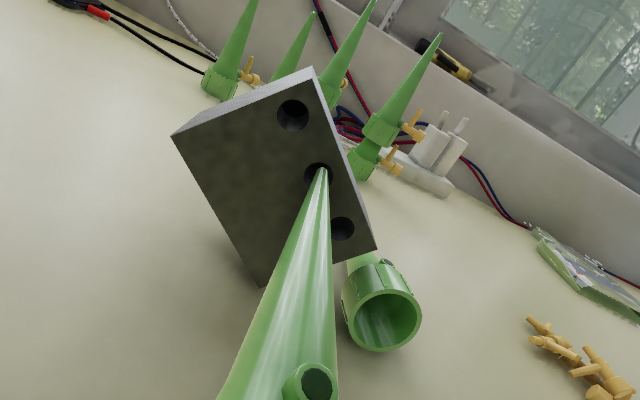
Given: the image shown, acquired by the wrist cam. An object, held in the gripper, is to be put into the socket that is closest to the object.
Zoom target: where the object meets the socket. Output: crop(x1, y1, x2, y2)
crop(270, 110, 380, 220)
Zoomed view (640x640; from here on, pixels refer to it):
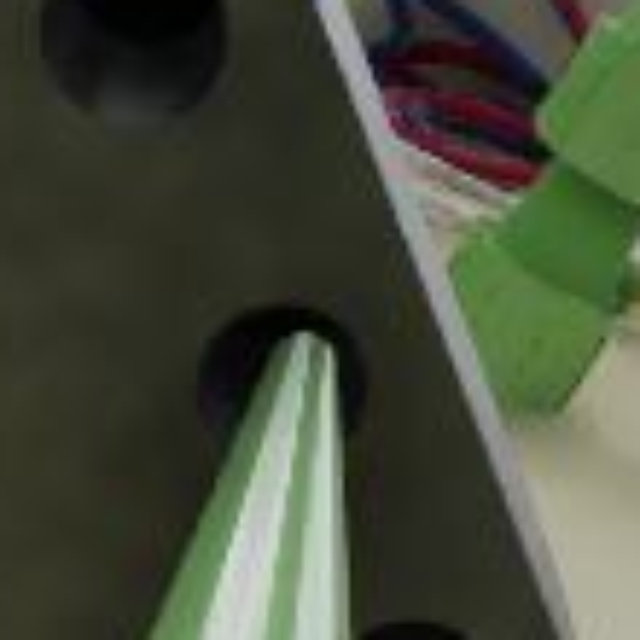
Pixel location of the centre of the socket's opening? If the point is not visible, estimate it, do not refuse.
(282, 386)
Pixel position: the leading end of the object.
(305, 353)
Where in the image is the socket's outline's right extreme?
(369, 382)
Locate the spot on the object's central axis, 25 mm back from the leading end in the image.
(256, 613)
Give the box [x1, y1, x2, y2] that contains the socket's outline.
[195, 304, 369, 466]
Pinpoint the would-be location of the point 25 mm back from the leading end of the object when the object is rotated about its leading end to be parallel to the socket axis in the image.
(319, 542)
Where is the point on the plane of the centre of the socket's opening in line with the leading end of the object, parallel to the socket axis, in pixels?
(304, 339)
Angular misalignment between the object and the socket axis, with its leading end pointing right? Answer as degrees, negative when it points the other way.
+7
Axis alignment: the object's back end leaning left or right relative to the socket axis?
left
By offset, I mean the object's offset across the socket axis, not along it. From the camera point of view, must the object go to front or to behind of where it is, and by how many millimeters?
To behind, 3 mm
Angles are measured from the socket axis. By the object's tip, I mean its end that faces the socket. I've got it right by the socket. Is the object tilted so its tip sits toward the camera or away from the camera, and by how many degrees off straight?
Tip toward the camera, 9°
